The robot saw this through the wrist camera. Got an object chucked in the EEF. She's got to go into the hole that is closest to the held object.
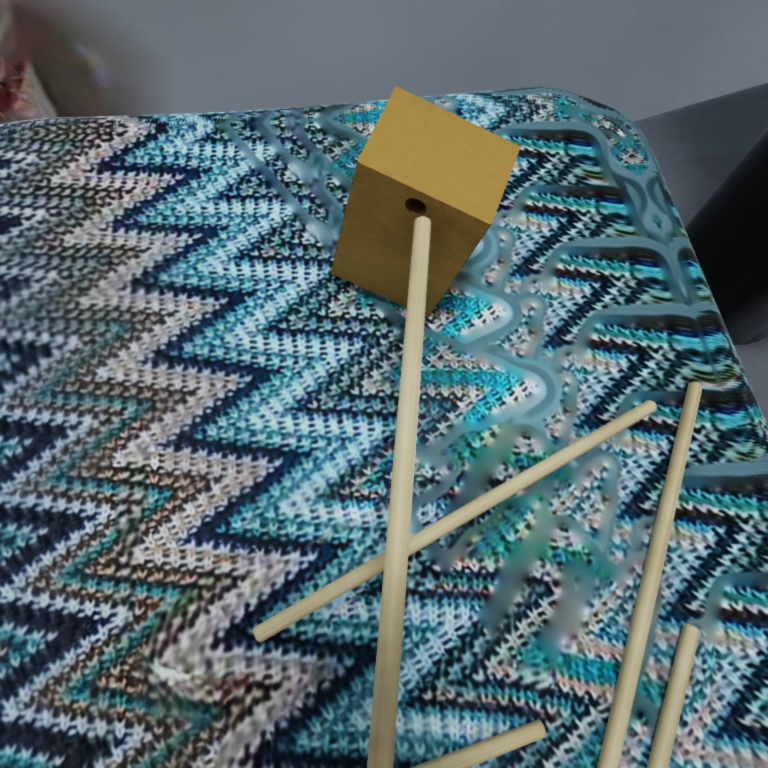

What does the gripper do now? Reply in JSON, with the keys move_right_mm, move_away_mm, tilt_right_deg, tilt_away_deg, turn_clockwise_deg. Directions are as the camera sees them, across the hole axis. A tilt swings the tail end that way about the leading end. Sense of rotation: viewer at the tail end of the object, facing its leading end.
{"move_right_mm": -4.3, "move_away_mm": 3.2, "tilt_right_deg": -15, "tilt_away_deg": 4, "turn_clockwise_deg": 0}
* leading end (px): [423, 219]
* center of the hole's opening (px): [415, 206]
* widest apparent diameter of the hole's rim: 23 px
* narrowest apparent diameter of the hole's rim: 15 px
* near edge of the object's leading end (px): [425, 214]
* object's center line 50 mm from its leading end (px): [413, 342]
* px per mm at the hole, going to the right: 2.7
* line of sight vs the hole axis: 51 degrees
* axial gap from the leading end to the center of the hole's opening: 0.006 m
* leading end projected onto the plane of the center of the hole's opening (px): [428, 206]
